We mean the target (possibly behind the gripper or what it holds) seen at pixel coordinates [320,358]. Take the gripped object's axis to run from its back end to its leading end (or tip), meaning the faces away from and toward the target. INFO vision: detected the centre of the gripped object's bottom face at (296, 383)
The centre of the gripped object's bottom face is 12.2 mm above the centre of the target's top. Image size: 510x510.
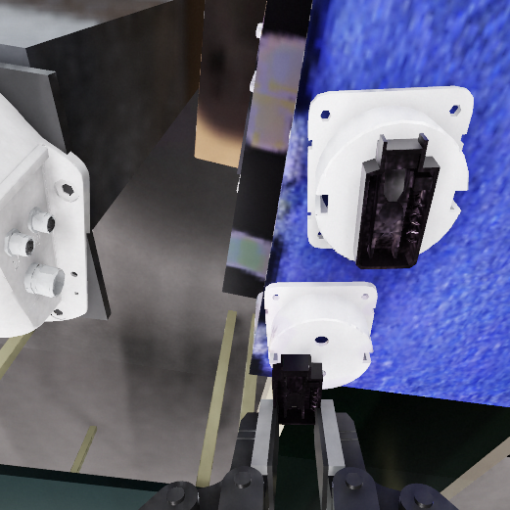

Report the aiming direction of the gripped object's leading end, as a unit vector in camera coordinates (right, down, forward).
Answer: [0.03, -0.71, 0.71]

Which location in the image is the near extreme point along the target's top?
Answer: (320, 319)

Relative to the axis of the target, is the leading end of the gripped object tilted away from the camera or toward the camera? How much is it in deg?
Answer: toward, 1°

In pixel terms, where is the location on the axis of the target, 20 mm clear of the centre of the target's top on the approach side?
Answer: (323, 399)

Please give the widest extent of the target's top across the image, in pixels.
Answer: 104 px

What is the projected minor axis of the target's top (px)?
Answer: 70 px

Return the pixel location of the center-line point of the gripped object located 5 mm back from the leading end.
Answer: (296, 394)
